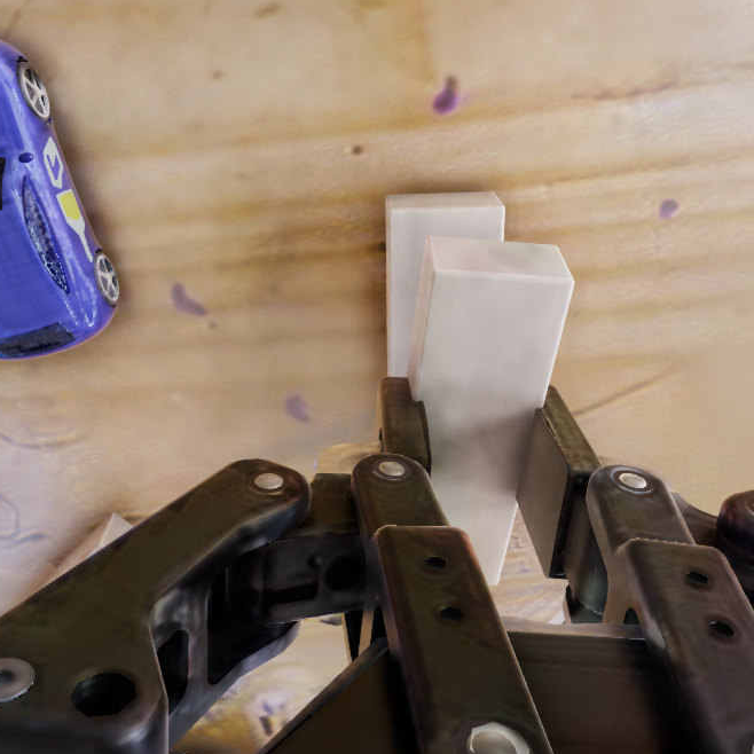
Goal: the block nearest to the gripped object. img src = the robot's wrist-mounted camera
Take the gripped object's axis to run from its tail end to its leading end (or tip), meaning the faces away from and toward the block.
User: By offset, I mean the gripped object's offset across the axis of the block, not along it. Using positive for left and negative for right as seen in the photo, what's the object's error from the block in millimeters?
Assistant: -1.7 mm
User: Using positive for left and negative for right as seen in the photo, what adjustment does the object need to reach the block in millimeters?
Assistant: +1.7 mm
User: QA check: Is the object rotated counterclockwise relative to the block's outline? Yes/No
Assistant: No
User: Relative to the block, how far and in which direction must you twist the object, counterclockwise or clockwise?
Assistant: Twist it 6° counterclockwise.
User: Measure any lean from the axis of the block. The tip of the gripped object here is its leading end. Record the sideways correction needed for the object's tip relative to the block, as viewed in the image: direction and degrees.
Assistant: Left, 3°
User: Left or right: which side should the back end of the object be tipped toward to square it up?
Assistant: Right
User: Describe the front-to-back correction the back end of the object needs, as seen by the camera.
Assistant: Leaning toward the camera
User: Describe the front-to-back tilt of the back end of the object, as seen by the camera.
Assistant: Leaning away from the camera
